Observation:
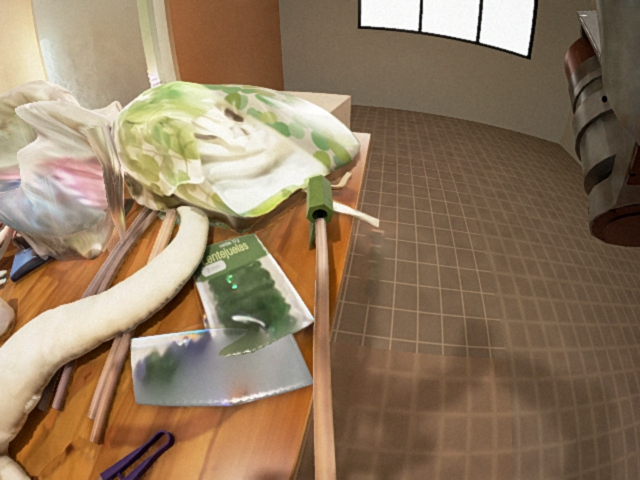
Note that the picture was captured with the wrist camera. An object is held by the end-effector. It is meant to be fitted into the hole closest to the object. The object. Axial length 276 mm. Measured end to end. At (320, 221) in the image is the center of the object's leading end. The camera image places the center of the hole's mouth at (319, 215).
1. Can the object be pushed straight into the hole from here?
Not yet. Tilt the object's rear end 6 deg away from the camera, pivoting on its leading end. Move the object 2.9 mm towards the camera. Then slide it straight in.
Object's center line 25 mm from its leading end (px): (320, 238)
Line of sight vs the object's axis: 33 deg
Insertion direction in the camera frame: [-0.03, -0.68, 0.74]
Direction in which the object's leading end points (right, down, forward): [-0.02, -0.59, 0.81]
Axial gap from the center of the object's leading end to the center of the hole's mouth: 6.1 mm
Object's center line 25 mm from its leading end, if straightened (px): (321, 240)
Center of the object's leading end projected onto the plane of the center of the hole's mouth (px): (320, 217)
